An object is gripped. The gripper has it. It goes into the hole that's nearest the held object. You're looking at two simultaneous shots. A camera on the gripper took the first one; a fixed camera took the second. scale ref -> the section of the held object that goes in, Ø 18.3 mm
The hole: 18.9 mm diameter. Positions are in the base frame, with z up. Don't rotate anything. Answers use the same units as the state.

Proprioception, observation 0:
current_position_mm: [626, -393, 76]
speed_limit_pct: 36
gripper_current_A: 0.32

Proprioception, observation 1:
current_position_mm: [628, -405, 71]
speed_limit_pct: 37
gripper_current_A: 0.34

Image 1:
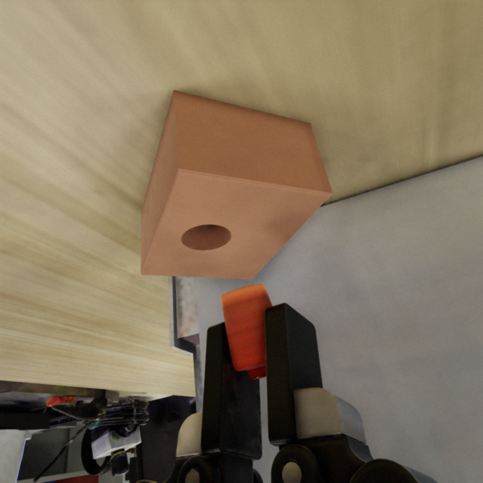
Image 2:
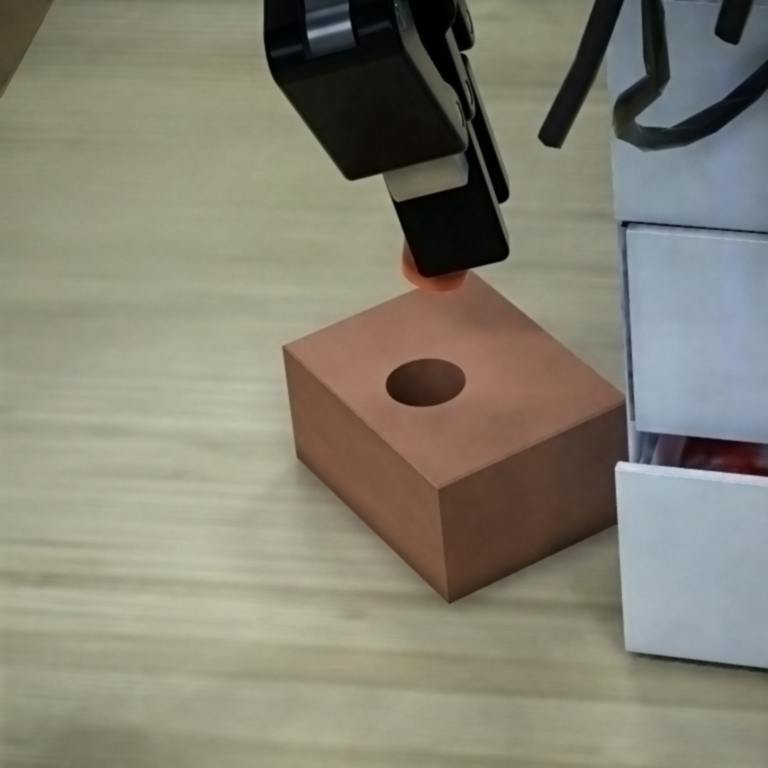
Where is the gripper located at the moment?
[628, -405, 71]
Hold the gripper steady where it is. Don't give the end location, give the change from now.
[0, 0, 0]
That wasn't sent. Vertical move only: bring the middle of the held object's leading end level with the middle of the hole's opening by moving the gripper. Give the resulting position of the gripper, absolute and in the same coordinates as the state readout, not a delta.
[628, -405, 47]
